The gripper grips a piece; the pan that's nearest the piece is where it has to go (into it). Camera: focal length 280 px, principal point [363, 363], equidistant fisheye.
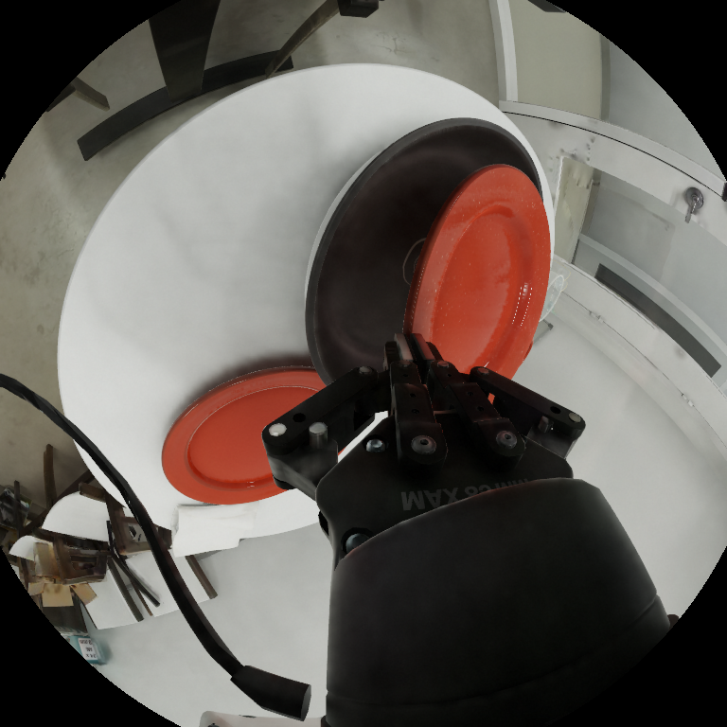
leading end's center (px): [483, 302]
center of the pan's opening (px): [461, 288]
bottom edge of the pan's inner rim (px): [385, 405]
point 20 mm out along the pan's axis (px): [476, 298]
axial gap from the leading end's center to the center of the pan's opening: 20 mm
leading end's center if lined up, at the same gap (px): [477, 298]
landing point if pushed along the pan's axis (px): [468, 292]
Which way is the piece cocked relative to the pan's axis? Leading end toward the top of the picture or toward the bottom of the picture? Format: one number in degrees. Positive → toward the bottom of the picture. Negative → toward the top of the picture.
13.4
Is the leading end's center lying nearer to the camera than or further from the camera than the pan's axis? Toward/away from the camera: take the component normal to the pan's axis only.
further
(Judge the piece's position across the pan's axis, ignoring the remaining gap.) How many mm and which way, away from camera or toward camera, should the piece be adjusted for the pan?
15 mm toward the camera.
